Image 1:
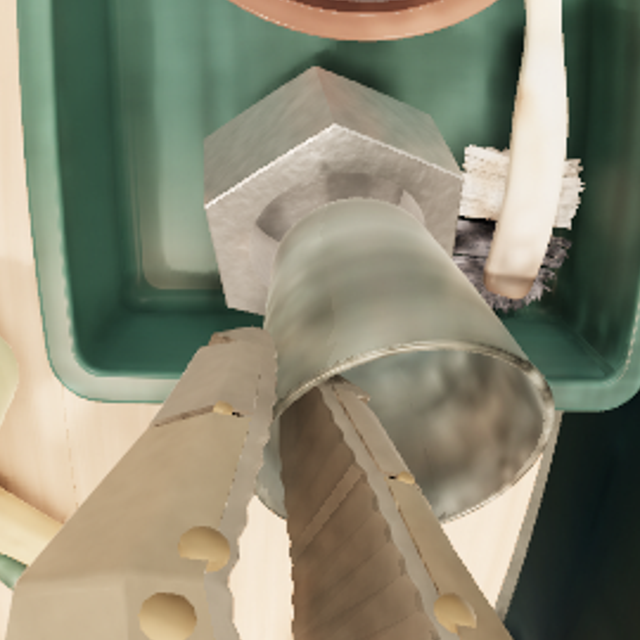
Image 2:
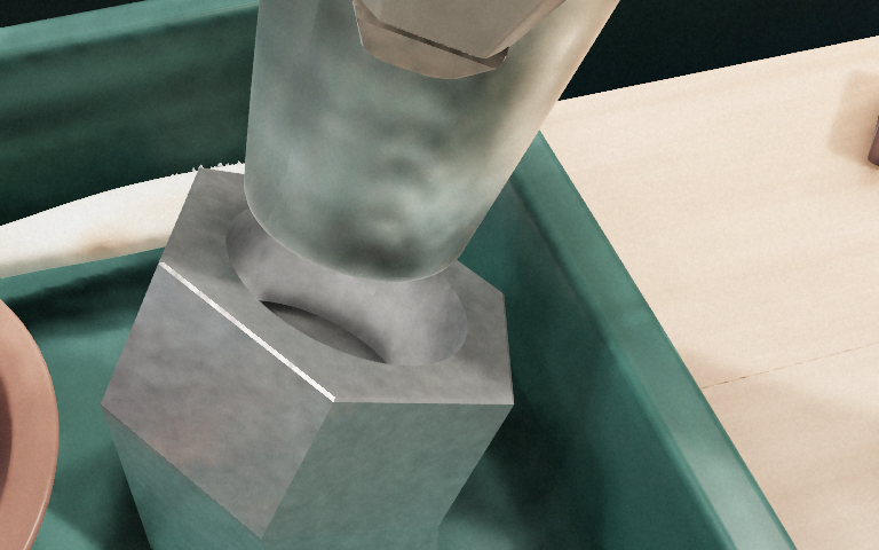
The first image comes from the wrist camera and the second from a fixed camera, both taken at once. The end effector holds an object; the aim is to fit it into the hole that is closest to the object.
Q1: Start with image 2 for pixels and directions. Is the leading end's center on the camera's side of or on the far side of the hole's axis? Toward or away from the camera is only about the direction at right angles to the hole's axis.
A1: camera's side
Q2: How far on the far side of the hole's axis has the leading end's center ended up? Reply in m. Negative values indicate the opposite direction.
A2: -0.0023
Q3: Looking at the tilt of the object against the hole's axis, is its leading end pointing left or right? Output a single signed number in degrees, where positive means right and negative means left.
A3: 6
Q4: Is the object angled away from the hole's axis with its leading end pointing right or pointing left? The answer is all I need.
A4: right
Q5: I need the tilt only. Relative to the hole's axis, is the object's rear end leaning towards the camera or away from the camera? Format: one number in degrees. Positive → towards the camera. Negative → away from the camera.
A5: 5
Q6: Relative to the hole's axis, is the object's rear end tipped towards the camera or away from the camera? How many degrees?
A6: 5 deg towards
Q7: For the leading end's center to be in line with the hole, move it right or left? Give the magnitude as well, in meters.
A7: 0.0062 m right
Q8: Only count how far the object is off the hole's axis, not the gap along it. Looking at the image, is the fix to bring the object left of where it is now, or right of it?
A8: The fix is to bring it right.
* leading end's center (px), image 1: (353, 265)
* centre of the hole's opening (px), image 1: (339, 245)
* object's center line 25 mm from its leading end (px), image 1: (366, 313)
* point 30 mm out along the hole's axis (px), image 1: (353, 306)
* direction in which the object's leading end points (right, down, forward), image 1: [-0.06, -0.72, 0.69]
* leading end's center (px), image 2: (354, 215)
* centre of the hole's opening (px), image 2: (350, 278)
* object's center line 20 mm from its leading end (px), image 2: (377, 146)
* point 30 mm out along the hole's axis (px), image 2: (400, 180)
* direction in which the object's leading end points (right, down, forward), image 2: [-0.31, 0.78, 0.53]
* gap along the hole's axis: 0.0173 m
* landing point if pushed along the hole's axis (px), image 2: (326, 271)
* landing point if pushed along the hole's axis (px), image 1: (344, 232)
